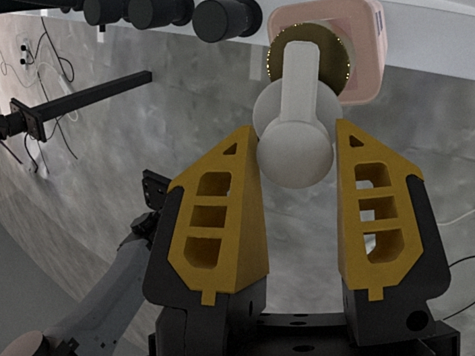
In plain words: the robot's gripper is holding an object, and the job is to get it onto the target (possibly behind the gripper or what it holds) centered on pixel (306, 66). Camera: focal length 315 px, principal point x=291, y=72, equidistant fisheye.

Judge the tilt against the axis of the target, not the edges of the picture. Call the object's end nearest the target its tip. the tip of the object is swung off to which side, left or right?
left
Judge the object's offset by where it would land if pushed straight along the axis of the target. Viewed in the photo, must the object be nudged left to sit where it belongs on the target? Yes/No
No
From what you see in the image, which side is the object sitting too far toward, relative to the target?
The left
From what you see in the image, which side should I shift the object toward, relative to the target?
The right
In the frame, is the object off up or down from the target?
down
